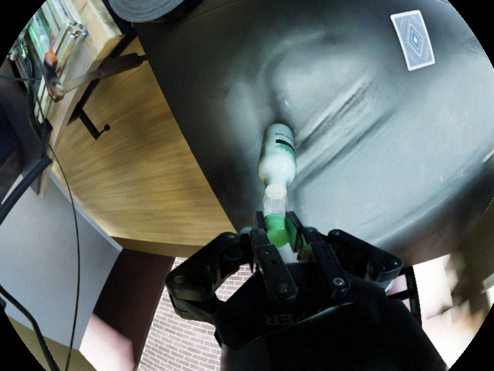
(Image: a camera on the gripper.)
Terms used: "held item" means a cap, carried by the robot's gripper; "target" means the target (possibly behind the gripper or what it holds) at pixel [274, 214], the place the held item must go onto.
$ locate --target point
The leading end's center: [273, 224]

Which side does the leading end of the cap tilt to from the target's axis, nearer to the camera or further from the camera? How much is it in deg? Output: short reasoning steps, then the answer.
Leading end at [273, 224]
10 mm back along its center line: [275, 231]
If it were straight, that would be at [272, 233]
The difference has a component of 1.5 px nearer to the camera
At about 0.63 px/mm, that's 1.5 / 0.63 = 2.4 mm
Its rear end leans asin(2.4 / 10) = 14° that way, so its leading end points further from the camera
So: further, 14°

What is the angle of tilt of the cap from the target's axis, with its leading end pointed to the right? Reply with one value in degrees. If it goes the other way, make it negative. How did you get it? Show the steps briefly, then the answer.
Leading end at [273, 224]
10 mm back along its center line: [275, 231]
If it were straight, that would be at [272, 233]
The difference has a component of 2.4 px to the right
At about 1.14 px/mm, that's 2.4 / 1.14 = 2.1 mm
Its rear end leans asin(2.1 / 10) = 12° that way, so its leading end points to the left
So: -12
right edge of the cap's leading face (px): [286, 223]
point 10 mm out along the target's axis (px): [273, 223]
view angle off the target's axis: 51°
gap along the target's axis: 11.0 mm
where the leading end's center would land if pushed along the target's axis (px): [274, 214]
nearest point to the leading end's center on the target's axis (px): [273, 224]
